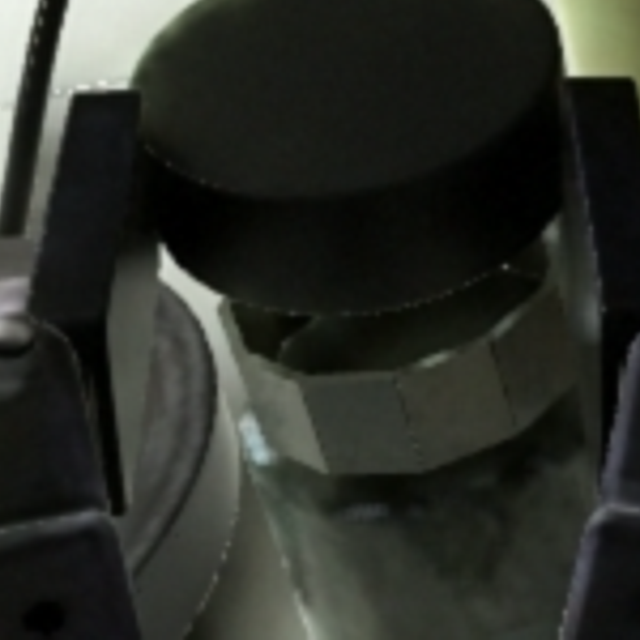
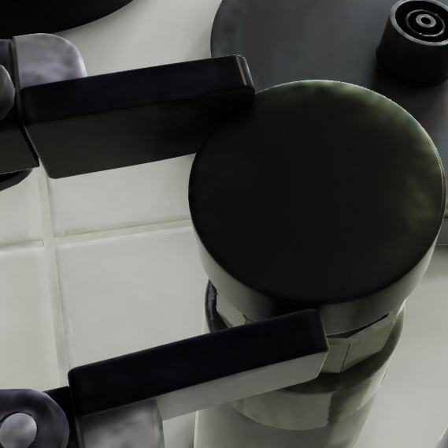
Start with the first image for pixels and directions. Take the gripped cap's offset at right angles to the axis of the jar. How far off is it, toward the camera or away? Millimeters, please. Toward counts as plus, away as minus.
+1.9 mm

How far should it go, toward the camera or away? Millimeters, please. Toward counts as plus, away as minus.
-1.9 mm

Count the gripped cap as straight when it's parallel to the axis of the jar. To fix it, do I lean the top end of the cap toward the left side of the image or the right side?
Left side

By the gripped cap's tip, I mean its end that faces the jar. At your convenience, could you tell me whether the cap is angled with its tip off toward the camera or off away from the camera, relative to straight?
Away

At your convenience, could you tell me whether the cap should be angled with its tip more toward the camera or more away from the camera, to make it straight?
Toward

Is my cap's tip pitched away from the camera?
Yes.
